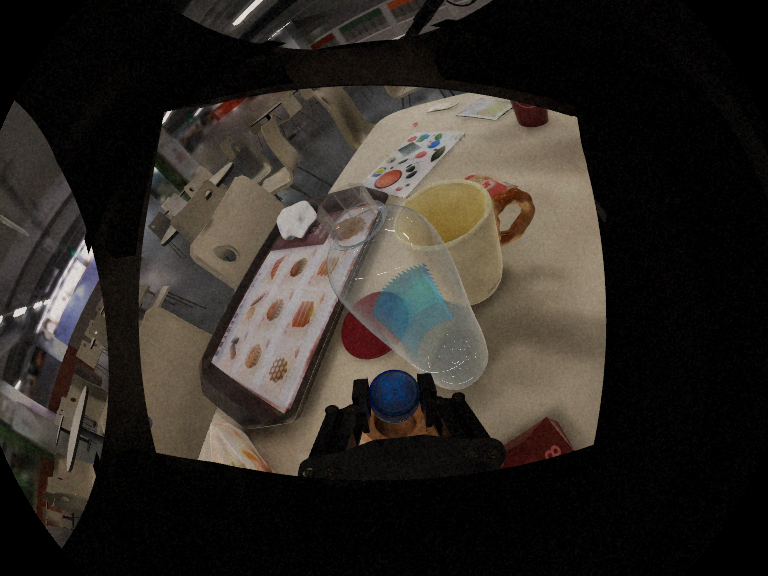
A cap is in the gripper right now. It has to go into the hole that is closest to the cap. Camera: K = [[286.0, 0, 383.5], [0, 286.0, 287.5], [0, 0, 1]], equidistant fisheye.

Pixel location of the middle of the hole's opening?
(395, 418)
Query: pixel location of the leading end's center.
(394, 400)
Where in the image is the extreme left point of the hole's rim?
(373, 419)
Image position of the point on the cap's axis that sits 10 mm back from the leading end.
(394, 395)
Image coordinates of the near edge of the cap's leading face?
(395, 423)
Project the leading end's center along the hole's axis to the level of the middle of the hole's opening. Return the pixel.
(395, 421)
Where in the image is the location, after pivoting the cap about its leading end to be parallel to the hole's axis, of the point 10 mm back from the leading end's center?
(394, 393)
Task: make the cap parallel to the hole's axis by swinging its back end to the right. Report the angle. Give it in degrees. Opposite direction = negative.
0
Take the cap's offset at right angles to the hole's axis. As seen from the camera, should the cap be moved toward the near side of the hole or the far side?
far
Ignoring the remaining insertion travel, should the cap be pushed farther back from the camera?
Yes.
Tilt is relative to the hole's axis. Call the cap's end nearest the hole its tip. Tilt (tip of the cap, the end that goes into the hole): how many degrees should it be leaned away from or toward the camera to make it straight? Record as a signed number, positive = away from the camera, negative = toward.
-7°
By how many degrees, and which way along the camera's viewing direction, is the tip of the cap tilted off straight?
7° away from the camera
